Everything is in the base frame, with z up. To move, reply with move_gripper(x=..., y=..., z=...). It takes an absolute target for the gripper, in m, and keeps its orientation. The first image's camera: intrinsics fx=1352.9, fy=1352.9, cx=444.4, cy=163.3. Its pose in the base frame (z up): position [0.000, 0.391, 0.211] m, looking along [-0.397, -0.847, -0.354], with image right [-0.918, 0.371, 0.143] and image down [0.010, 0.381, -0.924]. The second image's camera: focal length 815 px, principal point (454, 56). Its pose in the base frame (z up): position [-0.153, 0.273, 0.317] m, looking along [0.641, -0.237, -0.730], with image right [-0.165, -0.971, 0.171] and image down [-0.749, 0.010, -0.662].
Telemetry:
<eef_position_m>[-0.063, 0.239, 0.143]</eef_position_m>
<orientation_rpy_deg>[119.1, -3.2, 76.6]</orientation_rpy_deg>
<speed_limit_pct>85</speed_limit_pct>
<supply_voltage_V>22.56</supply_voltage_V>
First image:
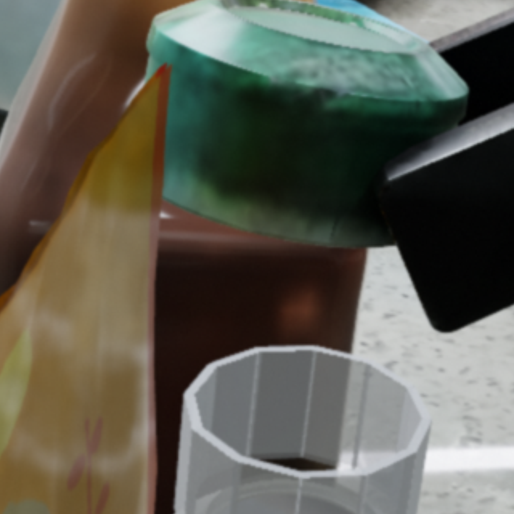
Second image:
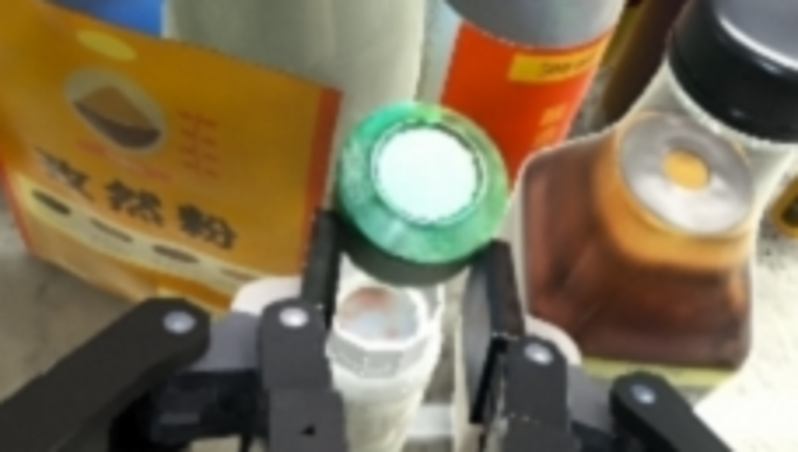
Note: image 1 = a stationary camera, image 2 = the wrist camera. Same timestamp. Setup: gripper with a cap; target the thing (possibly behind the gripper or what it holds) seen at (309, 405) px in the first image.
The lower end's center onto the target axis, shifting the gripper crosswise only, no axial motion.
move_gripper(x=-0.069, y=0.243, z=0.143)
